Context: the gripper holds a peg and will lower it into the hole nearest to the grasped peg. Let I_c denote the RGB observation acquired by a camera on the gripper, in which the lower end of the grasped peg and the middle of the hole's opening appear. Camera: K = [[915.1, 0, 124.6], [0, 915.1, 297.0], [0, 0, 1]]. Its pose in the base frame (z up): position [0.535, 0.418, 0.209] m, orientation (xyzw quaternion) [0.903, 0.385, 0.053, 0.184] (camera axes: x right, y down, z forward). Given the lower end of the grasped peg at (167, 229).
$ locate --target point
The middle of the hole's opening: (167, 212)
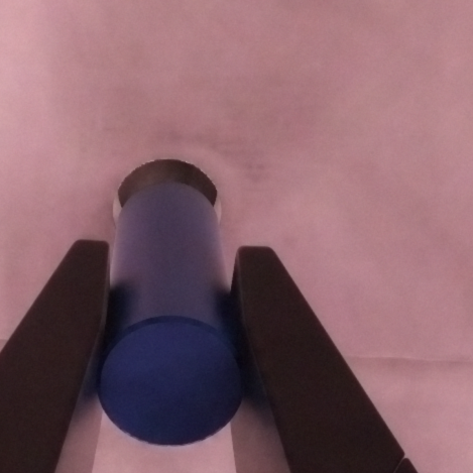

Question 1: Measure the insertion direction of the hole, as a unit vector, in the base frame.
[0.00, 0.00, -1.00]

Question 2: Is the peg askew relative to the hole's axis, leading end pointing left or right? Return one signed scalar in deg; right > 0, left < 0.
-1

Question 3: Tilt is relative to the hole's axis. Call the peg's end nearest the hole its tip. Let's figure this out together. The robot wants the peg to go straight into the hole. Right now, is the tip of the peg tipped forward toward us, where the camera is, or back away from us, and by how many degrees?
Forward toward us, 2 degrees.

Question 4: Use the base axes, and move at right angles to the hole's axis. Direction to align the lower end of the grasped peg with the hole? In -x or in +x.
-x

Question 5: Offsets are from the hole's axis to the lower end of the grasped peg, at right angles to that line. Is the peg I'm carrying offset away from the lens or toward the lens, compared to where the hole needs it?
It's offset away from the lens.

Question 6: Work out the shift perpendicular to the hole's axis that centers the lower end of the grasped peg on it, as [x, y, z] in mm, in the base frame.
[-1.4, 1.1, 0.0]

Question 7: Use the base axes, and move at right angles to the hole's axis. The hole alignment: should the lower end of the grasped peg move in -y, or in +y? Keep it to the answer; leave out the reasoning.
+y

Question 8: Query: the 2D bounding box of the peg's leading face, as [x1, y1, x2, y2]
[116, 180, 218, 276]

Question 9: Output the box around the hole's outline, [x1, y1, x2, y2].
[113, 159, 221, 263]

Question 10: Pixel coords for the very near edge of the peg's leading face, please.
(168, 180)

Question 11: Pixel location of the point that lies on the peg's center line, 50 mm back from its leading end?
(170, 384)

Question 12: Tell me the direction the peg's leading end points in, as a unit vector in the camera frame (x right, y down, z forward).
[0.04, -0.40, 0.92]

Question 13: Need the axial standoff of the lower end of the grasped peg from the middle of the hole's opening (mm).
3.3 mm

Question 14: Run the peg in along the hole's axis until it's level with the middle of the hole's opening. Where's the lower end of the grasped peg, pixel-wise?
(167, 223)

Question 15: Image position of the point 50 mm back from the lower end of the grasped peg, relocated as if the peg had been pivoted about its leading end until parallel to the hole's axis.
(166, 373)
